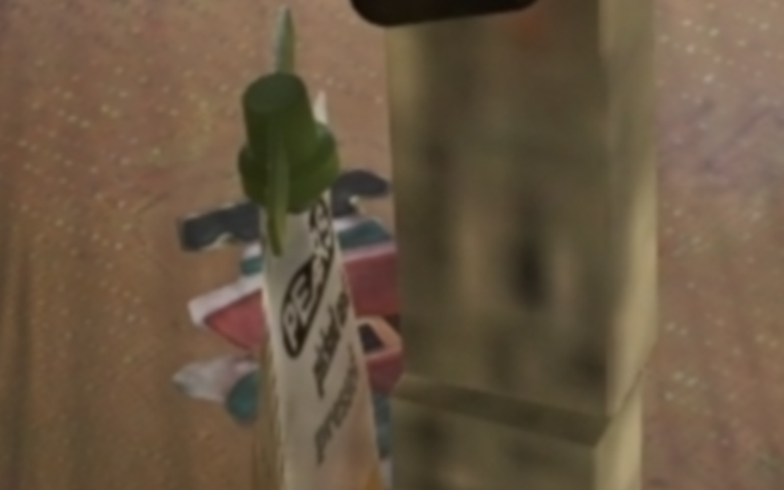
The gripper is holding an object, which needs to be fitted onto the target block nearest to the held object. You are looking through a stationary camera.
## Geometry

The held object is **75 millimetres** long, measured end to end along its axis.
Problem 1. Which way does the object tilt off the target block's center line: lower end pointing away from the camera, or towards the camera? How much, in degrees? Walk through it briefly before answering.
Lower end at [531, 357]
30 mm back along its center line: [520, 140]
If it were straight, that would be at [527, 141]
The difference has a component of 1.2 px away from the camera
At about 5.62 px/mm, that's 1.2 / 5.62 = 0.2 mm
Its rear end leans asin(0.2 / 30) = 0° that way
Answer: 0°
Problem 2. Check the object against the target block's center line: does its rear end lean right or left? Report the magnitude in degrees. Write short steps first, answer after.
Lower end at [531, 357]
30 mm back along its center line: [520, 140]
If it were straight, that would be at [527, 141]
The difference has a component of 6.8 px left
At about 9.35 px/mm, that's 6.8 / 9.35 = 0.7 mm
Its rear end leans asin(0.7 / 30) = 1° that way, so its lower end points right
Answer: left, 1°
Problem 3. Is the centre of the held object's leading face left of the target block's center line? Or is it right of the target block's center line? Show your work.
Lower end at [531, 357], target block at [515, 380]
Gap along the axis ≈ 3.2 mm
Pushed straight on, it lands at [531, 380]
Its miss has a component of 15.5 px right
Scale that way ≈ 9.0 px/mm
Offset = 15.5 / 9.0 = 1.7 mm
Answer: right
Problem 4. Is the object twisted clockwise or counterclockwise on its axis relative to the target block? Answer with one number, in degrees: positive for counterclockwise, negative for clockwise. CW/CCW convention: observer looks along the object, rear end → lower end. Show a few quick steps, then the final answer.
Across its lower end, its midline runs from [426, 335] to [637, 379]
Matched to the target block, that would run from [426, 334] to [636, 381]
So it's rolled about 1° counterclockwise
Answer: +1
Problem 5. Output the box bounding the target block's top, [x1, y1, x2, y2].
[385, 314, 645, 447]
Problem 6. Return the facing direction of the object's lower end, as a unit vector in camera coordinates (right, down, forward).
[0.02, 0.79, 0.61]
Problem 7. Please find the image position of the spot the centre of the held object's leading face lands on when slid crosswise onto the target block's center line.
[515, 357]
